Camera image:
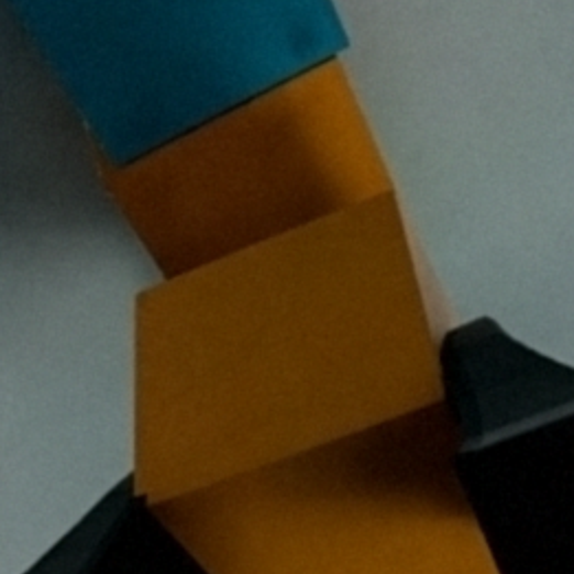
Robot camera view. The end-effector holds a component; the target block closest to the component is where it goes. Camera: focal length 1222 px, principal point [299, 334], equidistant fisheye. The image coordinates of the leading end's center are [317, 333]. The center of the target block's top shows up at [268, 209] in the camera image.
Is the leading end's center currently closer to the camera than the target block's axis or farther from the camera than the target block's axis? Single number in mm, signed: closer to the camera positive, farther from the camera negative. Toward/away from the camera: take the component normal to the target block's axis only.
-6
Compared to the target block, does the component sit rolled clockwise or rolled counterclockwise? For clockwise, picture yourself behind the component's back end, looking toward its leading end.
Counterclockwise
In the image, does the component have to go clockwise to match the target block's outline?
Yes.
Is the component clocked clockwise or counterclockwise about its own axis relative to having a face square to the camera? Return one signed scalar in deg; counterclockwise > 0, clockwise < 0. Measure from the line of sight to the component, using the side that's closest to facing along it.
17
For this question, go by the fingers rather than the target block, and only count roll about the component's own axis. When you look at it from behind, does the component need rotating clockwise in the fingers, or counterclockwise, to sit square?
clockwise
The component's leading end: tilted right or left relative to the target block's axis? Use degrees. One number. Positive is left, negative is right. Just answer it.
-11
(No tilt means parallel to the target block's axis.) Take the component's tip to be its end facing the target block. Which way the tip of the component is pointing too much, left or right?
It points too much to the right.
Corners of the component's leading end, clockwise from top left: [134, 293], [393, 186], [482, 369], [253, 454]
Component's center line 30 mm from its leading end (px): [340, 488]
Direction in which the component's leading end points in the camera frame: [-0.09, -0.68, 0.73]
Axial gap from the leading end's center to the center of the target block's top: 24 mm
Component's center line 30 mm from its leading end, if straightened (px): [385, 477]
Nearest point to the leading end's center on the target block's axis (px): [312, 300]
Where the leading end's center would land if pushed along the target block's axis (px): [273, 241]
